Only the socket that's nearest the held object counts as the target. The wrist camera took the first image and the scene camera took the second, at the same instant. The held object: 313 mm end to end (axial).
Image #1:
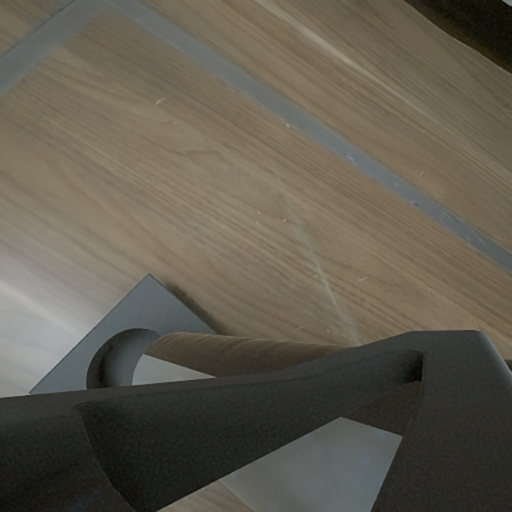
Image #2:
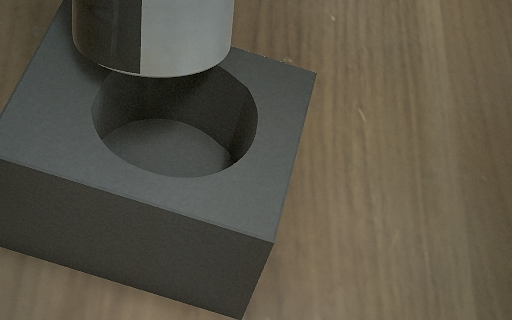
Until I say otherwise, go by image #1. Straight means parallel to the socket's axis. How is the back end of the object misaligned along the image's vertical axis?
Tilted down

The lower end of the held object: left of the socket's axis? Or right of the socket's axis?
Right

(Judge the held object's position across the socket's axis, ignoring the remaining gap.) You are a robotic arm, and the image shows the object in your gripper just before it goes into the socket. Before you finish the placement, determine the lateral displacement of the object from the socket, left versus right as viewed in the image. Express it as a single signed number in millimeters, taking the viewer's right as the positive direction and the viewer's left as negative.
+21.6 mm

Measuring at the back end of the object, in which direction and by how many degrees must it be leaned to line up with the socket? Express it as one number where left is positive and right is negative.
+19°

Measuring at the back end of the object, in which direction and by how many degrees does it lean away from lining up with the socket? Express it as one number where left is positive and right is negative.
-19°
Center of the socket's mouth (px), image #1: [134, 375]
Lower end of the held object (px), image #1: [175, 376]
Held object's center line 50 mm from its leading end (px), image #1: [218, 393]
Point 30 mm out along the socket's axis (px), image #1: [128, 381]
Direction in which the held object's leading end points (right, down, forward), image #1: [-0.55, 0.16, 0.82]
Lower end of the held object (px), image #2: [152, 42]
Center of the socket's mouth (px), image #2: [177, 111]
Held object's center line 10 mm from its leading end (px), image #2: [153, 11]
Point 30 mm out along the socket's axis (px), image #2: [192, 39]
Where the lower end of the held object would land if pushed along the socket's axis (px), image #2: [149, 58]
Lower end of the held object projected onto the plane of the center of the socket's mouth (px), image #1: [175, 375]

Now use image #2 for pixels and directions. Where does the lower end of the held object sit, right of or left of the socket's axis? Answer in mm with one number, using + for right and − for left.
-10.8

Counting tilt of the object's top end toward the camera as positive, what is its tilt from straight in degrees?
-18°

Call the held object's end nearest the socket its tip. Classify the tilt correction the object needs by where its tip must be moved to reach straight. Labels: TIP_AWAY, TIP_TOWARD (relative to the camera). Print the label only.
TIP_AWAY
